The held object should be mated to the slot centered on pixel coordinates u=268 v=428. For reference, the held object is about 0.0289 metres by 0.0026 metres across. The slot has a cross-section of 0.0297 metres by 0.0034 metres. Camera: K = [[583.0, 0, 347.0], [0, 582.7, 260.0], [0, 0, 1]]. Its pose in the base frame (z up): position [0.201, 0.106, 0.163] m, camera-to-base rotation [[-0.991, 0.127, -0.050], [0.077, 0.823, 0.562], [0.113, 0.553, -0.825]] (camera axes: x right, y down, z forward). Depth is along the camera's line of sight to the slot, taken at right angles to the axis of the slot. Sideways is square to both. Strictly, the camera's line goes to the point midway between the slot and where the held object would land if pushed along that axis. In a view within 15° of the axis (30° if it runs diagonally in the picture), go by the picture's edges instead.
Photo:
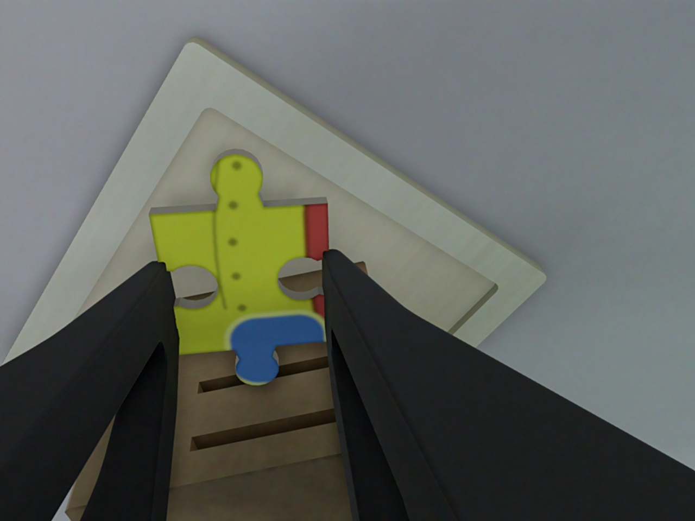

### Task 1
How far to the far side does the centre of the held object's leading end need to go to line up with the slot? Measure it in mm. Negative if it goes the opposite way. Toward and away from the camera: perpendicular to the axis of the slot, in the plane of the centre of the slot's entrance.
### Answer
-9.7
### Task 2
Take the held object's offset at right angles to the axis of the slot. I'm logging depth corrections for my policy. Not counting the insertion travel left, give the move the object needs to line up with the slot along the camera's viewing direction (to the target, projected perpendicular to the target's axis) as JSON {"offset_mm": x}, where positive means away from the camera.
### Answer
{"offset_mm": -9.7}
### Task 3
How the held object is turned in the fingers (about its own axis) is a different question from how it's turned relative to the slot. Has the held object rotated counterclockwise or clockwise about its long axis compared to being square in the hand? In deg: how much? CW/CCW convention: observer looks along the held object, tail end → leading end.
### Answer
Counterclockwise, 0.5°
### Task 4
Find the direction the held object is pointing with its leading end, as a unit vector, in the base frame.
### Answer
[0.08, 1.00, 0.06]
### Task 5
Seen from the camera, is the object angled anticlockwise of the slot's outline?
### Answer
Yes
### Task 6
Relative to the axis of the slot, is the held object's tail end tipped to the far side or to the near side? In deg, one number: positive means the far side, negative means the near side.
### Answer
0.9
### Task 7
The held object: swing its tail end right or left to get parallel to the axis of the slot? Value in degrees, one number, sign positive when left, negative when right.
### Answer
10.1
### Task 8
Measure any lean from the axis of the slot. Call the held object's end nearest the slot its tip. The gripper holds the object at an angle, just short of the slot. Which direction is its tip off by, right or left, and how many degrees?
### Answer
Left, 10.1 degrees
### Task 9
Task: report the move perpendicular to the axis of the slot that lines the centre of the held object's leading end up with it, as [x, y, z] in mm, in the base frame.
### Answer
[-1.2, -0.1, 9.8]
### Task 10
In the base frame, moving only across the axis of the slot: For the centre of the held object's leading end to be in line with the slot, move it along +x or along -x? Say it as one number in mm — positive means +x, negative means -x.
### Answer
-1.2
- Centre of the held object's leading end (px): x=258, y=380
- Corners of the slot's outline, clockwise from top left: x=191, y=437, x=345, y=405, x=347, y=419, x=189, y=451
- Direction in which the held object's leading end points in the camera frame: [0.01, 0.86, 0.51]
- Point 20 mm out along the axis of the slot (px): x=240, y=351
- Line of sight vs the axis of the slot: 42.3°
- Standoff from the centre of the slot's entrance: 3.0 mm
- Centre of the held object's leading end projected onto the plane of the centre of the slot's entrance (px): x=262, y=391
